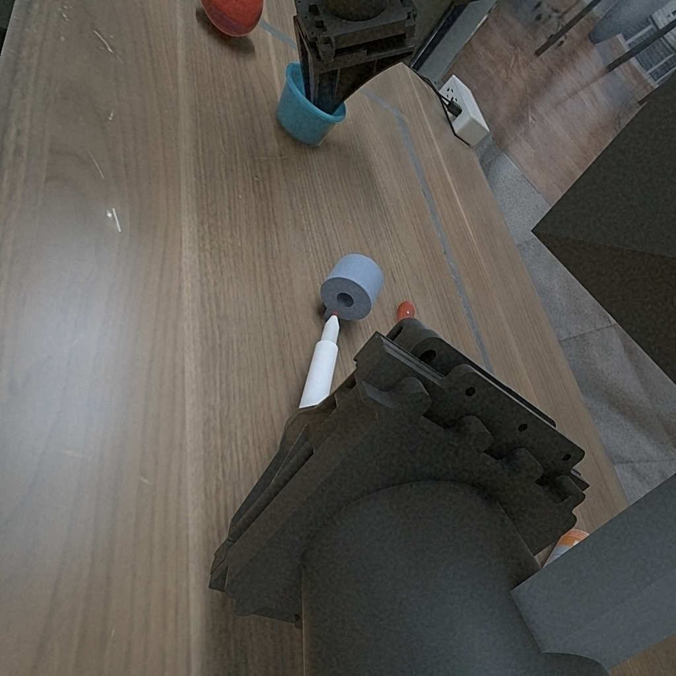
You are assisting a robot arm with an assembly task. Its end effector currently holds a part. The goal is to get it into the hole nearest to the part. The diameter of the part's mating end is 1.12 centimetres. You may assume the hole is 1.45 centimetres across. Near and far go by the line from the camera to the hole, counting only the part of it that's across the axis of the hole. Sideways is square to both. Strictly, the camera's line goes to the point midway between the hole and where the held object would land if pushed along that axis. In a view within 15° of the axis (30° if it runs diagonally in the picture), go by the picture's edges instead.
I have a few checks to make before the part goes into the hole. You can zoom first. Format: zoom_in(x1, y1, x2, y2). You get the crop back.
zoom_in(280, 250, 380, 350)
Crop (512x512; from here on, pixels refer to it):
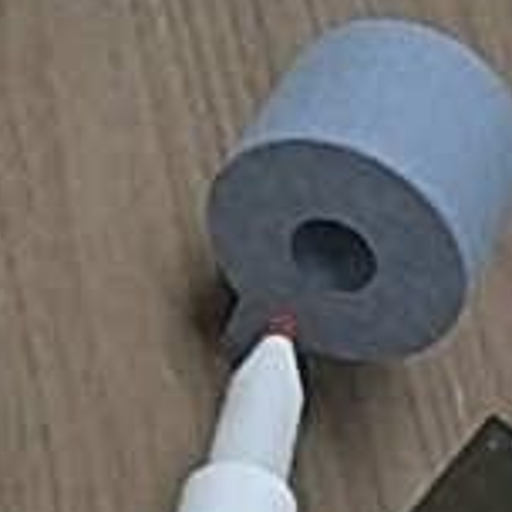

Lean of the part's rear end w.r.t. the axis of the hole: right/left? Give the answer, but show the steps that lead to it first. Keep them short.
Leading end at (283, 317)
30 mm back along its center line: (250, 457)
If it were straight, that would be at (203, 451)
The difference has a component of 43.2 px right
At about 7.07 px/mm, that's 43.2 / 7.07 = 6.1 mm
Its rear end leans asin(6.1 / 30) = 12° that way, so its leading end points left
=> right

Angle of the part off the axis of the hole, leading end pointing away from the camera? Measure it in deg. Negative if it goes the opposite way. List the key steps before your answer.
If it were straight, the part would be seen about 48° from end-on
It's seen about 42° from end-on
Its rear end leans 48 - 42 = 6° towards the camera, so its leading end points away from the camera
=> +6

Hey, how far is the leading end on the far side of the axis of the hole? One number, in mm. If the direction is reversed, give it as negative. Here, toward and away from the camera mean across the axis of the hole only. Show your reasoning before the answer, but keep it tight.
Leading end at (283, 317), hole at (332, 256)
Gap along the axis ≈ 13.2 mm
Pushed straight in, it lands at (315, 264)
Its miss has a component of 16.1 px away from the camera
Scale that way ≈ 4.51 px/mm
Offset = 16.1 / 4.51 = 3.6 mm
=> +3.6

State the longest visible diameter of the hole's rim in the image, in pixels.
93 px

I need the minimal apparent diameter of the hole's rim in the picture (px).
66 px

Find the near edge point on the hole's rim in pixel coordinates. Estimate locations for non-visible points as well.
(350, 226)

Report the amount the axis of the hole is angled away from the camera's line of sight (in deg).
45 degrees

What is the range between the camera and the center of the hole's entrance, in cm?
25.8 cm

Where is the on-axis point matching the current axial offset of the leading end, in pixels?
(301, 309)

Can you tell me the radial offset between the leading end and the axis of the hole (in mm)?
4.0 mm
